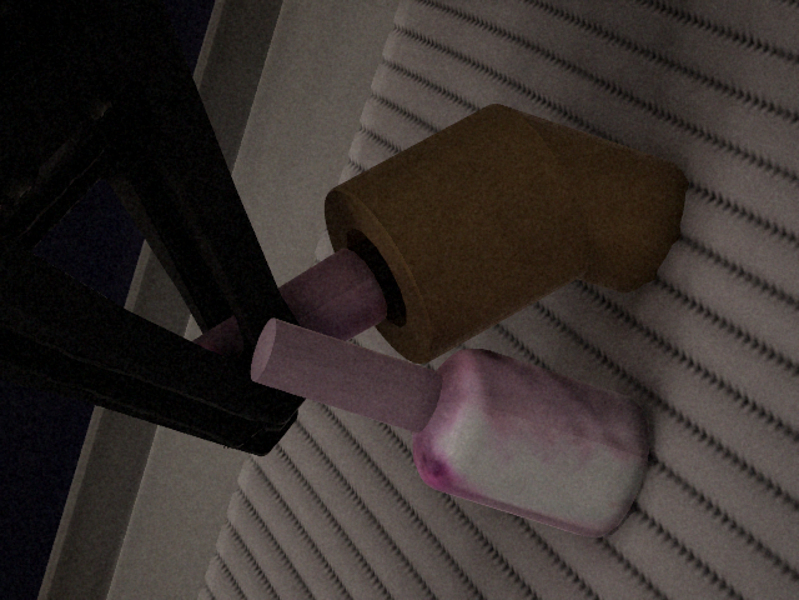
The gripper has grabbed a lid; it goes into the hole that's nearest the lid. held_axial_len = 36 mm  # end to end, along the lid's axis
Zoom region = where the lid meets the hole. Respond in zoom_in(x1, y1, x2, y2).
zoom_in(240, 190, 450, 400)
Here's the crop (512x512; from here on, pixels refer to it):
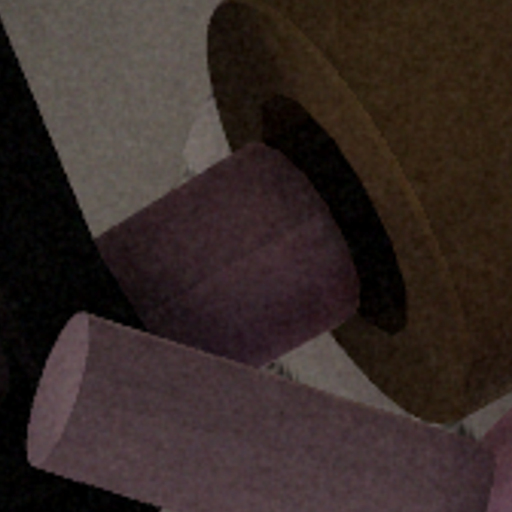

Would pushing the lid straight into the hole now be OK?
Not yet. Shift the lid 4 mm nearer to the camera. Then slide it straight in.

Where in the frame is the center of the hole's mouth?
[333, 213]

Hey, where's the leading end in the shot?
[307, 226]

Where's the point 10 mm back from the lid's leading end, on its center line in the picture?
[199, 289]

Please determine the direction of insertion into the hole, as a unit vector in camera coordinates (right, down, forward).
[0.84, -0.46, 0.30]

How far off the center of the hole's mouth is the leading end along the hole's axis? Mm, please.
1 mm

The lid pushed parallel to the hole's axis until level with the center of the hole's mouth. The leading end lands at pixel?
[319, 220]
